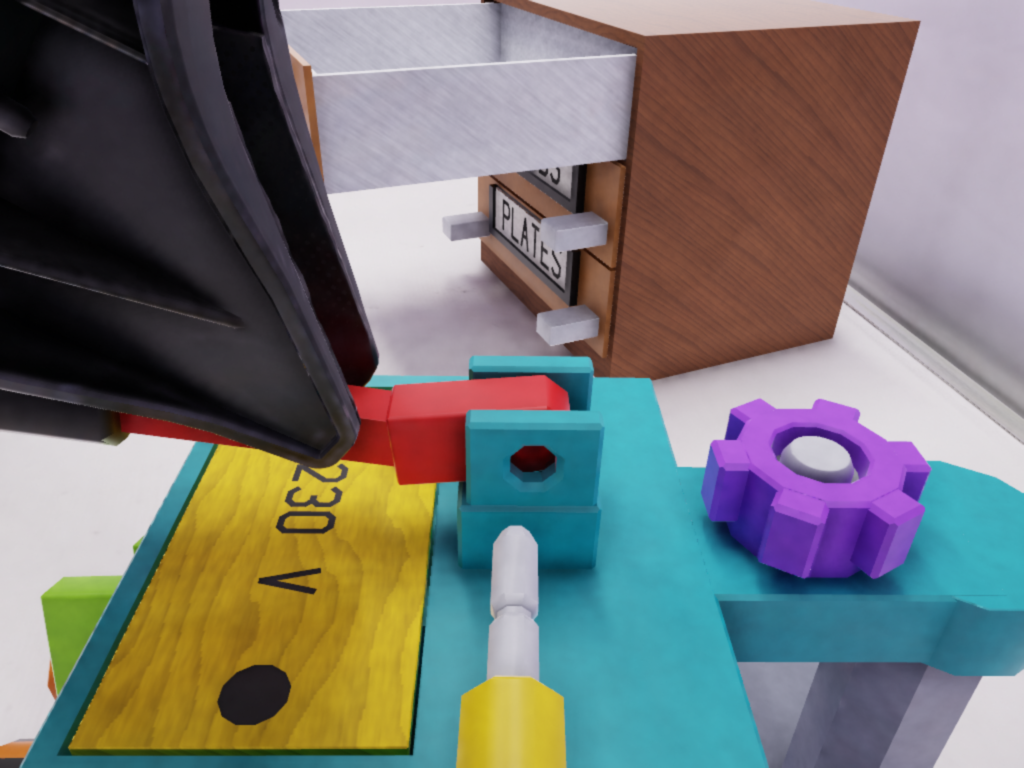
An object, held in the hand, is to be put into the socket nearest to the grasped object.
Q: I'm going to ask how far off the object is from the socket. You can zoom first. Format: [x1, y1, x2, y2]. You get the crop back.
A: [390, 380, 720, 710]
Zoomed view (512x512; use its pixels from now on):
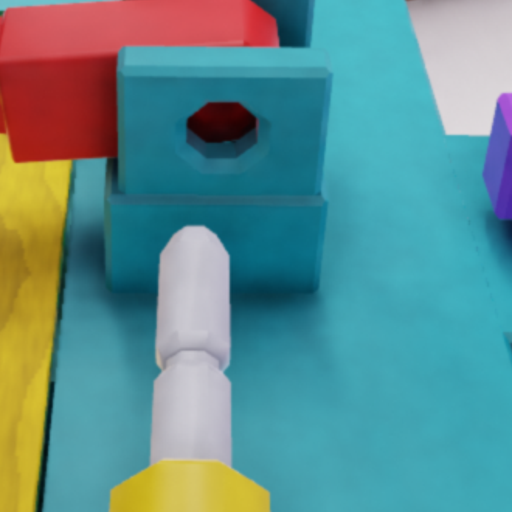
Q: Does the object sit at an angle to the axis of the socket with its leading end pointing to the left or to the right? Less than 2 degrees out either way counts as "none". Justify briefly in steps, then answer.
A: Leading end at (195, 239)
30 mm back along its center line: (190, 465)
If it were straight, that would be at (196, 454)
The difference has a component of 5.6 px to the left
At about 10.11 px/mm, that's 5.6 / 10.11 = 0.6 mm
Its back end leans asin(0.6 / 30) = 1° that way, so its leading end points to the right
=> none
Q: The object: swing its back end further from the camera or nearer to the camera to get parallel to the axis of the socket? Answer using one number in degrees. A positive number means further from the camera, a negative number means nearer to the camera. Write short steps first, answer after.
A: Leading end at (195, 239)
30 mm back along its center line: (190, 465)
If it were straight, that would be at (196, 454)
The difference has a component of 11.4 px further from the camera
At about 6.42 px/mm, that's 11.4 / 6.42 = 1.8 mm
Its back end leans asin(1.8 / 30) = 3° that way, so its leading end points nearer to the camera
=> -3
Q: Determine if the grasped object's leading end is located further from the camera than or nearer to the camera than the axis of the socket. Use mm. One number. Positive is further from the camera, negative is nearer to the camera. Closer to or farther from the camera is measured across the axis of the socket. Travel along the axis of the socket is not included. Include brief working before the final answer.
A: Leading end at (195, 239), socket at (223, 137)
Gap along the axis ≈ 19.9 mm
Pushed straight in, it lands at (194, 133)
Its miss has a component of 4.5 px nearer to the camera
Scale that way ≈ 5.86 px/mm
Offset = 4.5 / 5.86 = 0.8 mm
=> -0.8
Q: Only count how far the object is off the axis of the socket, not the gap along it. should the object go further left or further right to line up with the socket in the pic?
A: further right
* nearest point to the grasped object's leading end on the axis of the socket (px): (226, 243)
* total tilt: 4 degrees
